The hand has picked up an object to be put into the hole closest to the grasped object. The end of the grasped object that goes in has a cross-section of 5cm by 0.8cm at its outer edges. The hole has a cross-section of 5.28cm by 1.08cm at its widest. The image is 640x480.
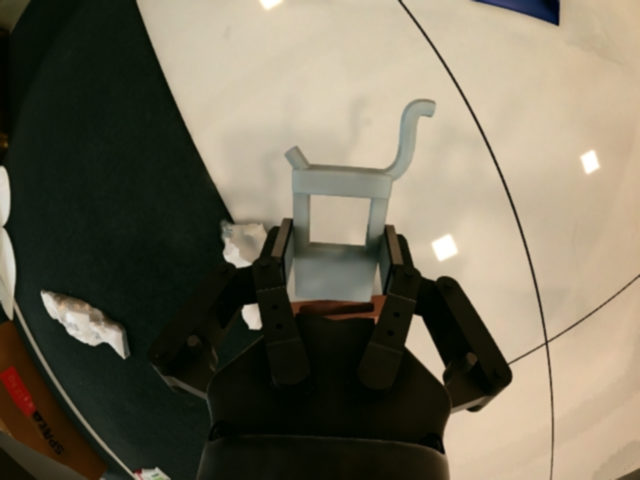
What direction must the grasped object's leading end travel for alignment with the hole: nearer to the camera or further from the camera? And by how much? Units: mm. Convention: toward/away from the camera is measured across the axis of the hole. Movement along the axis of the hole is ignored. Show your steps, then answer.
Leading end at (332, 297), hole at (335, 308)
Gap along the axis ≈ 10.1 mm
Pushed straight in, it lands at (335, 306)
Its miss has a component of 2.3 px further from the camera
Scale that way ≈ 1.08 px/mm
Offset = 2.3 / 1.08 = 2.1 mm
=> nearer, 2.1 mm
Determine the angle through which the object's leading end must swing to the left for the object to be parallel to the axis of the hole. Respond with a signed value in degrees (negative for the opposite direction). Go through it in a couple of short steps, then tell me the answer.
Leading end at (332, 297)
50 mm back along its center line: (338, 234)
If it were straight, that would be at (316, 237)
The difference has a component of 21.3 px to the right
At about 1.78 px/mm, that's 21.3 / 1.78 = 12.0 mm
Its rear end leans asin(12.0 / 50) = 14° that way, so its leading end points to the left
=> -14
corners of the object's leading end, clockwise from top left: (296, 290), (369, 295), (370, 303), (294, 298)
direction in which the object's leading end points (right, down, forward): [-0.03, 0.82, 0.57]
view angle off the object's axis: 44 deg
